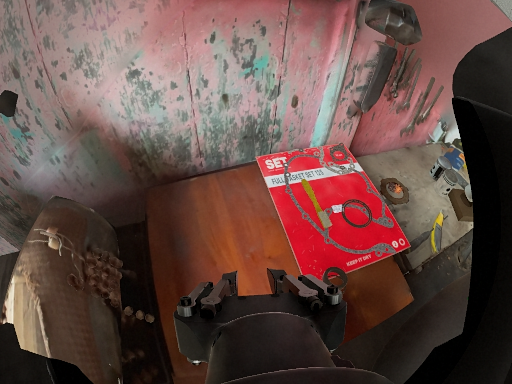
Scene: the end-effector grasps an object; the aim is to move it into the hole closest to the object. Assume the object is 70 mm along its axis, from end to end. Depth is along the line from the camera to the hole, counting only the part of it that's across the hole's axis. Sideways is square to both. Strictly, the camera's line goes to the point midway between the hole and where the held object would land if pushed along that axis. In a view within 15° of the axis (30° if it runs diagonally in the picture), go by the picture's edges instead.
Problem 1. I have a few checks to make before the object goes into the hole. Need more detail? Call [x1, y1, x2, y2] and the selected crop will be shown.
[412, 160, 512, 260]
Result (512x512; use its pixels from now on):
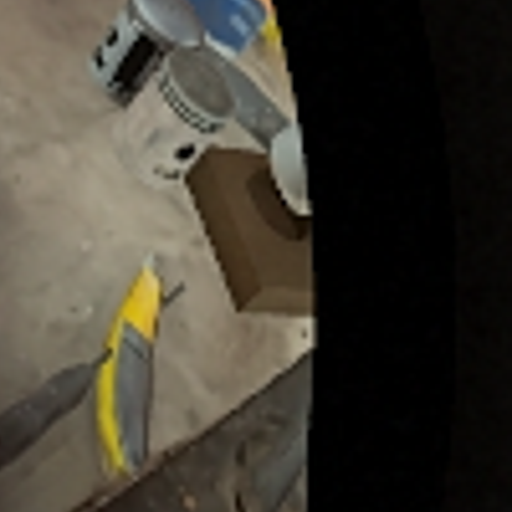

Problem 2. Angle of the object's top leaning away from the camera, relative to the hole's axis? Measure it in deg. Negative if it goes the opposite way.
1

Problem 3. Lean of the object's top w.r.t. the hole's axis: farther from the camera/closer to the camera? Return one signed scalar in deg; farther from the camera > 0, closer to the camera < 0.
1

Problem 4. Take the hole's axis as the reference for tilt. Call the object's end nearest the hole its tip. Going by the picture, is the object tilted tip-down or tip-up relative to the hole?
tip-up

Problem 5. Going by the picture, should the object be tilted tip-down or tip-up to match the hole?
tip-down

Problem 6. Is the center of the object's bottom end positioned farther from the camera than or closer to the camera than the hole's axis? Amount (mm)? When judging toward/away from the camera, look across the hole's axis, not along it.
Unclear from this view: somewhere between 12.0 mm closer and 16.0 mm farther. I'd look again from closer, or from another side.

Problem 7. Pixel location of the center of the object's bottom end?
[294, 177]

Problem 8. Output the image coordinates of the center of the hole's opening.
[277, 203]

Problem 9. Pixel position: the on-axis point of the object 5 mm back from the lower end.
[300, 174]

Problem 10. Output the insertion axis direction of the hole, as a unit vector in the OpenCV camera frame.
[-0.02, 0.61, 0.79]

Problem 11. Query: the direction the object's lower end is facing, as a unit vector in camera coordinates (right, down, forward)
[-0.10, 0.48, 0.87]

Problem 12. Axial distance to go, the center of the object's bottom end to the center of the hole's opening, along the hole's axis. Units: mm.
Hard to tell at this size: probably 8 to 95 mm. A closer look would settle it.

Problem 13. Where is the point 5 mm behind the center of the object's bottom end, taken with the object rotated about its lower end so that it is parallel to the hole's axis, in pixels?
[299, 172]

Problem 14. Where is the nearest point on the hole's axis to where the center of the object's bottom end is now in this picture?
[300, 179]
